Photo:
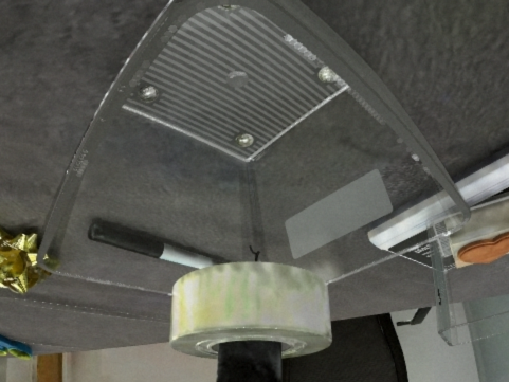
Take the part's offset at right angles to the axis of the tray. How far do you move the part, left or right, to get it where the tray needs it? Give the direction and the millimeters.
2 mm right

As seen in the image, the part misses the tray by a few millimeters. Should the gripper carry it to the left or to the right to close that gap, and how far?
To the right, 2 mm

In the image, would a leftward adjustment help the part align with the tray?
No

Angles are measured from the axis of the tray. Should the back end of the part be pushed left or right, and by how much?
Right, 4.4°

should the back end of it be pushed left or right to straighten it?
right

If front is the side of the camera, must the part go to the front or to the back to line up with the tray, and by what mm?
To the front, 30 mm.

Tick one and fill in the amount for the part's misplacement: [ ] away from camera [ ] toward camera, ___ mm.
Away from camera, 30 mm

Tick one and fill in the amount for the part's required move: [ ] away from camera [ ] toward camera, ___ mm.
Toward camera, 30 mm
